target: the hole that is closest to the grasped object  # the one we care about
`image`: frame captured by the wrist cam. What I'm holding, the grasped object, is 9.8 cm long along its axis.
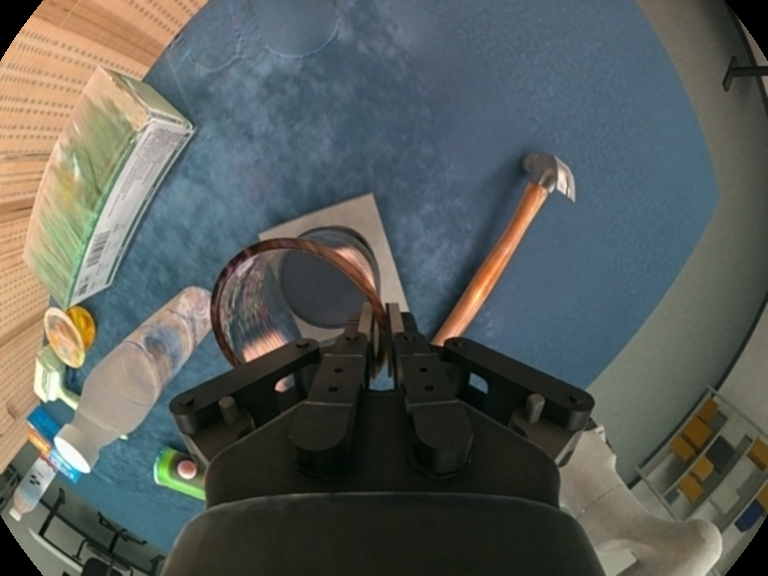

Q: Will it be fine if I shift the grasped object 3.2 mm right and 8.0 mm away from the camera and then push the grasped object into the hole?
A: No. Swing the grasped object's tail end 8.1 deg right, pivoting on its leading end. Then make that move, and guide it straight in.

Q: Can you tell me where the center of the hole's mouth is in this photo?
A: (334, 268)

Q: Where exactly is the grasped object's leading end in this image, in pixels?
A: (328, 279)

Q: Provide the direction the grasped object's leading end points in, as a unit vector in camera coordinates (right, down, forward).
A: [0.02, -0.29, 0.96]

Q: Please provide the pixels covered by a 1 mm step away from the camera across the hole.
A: 1.0

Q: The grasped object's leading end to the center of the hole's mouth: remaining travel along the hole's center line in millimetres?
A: Hard to tell at this size: roughly 44 to 75 mm. A closer look would settle it.

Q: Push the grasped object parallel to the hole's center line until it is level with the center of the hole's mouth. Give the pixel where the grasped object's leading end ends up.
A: (332, 259)

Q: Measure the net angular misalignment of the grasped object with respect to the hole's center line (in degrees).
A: 8.2
